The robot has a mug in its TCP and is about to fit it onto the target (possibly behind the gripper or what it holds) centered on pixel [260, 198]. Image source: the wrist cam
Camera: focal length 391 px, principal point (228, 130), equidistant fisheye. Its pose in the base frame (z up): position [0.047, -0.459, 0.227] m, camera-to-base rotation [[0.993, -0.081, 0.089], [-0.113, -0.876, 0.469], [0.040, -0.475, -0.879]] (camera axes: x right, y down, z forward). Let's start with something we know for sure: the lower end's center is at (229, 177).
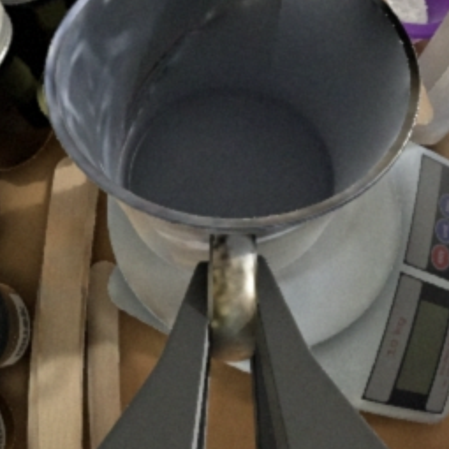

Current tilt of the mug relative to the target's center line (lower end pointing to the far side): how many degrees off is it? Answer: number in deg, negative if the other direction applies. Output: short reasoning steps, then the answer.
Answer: Lower end at (229, 177)
50 mm back along its center line: (231, 115)
If it were straight, that would be at (235, 120)
The difference has a component of 4.9 px to the far side
At about 2.66 px/mm, that's 4.9 / 2.66 = 1.8 mm
Its top leans asin(1.8 / 50) = 2° that way, so its lower end points to the near side
=> -2

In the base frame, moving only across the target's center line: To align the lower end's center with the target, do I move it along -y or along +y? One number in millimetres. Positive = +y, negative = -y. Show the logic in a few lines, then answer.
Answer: Move right ≈ 16.6 mm, along [0.94, -0.34, 0.00]
Move to the far side ≈ 3.4 mm, along [0.34, 0.94, 0.00]
y: 16.6 × -0.34 + 3.4 × 0.94 = -2.4 mm
=> -2.4

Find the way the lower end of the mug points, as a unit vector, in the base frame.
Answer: [0.02, -0.05, -1.00]

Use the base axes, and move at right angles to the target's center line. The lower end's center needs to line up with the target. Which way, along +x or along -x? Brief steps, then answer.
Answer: Move right ≈ 16.6 mm, along [0.94, -0.34, 0.00]
Move to the far side ≈ 3.4 mm, along [0.34, 0.94, 0.00]
x: 16.6 × 0.94 + 3.4 × 0.34 = 16.8 mm
=> +x

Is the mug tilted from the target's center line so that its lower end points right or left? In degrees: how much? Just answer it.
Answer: 2 degrees right

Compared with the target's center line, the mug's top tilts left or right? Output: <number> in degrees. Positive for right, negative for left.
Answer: -2

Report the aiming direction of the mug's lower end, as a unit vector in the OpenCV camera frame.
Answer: [-0.01, 0.51, 0.86]

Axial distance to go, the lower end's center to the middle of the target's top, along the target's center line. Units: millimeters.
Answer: Unclear from this far: about 9 to 30 mm. A closer look would help.

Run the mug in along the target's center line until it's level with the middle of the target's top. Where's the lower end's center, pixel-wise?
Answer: (227, 197)
